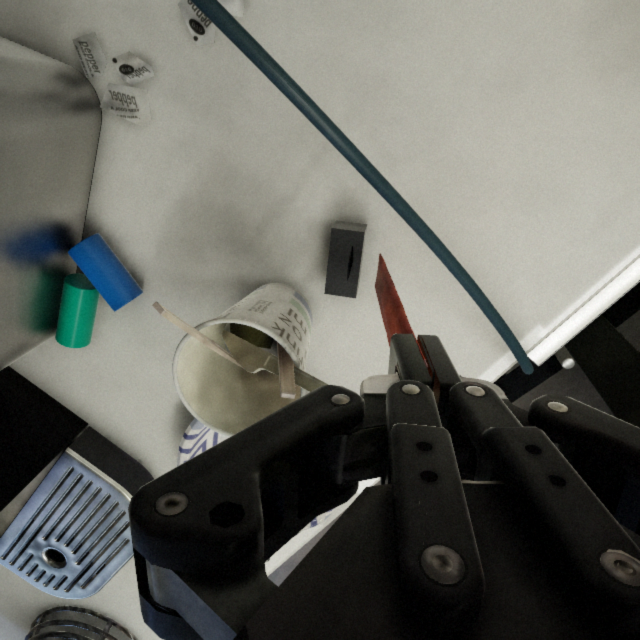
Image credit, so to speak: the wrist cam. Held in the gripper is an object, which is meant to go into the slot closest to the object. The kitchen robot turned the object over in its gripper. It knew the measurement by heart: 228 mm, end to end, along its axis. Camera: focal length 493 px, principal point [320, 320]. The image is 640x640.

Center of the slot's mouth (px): [350, 263]
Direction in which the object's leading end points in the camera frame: [0.06, -0.27, 0.96]
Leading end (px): [377, 269]
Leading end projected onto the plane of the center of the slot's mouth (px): [377, 268]
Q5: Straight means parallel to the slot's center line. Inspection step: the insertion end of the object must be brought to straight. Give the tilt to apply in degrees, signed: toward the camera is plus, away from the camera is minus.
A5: 8°
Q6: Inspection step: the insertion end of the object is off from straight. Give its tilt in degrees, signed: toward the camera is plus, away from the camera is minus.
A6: -8°
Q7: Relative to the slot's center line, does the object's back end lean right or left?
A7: Right
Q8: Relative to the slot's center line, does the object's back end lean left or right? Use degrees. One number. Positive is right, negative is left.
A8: 4
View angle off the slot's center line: 17 degrees
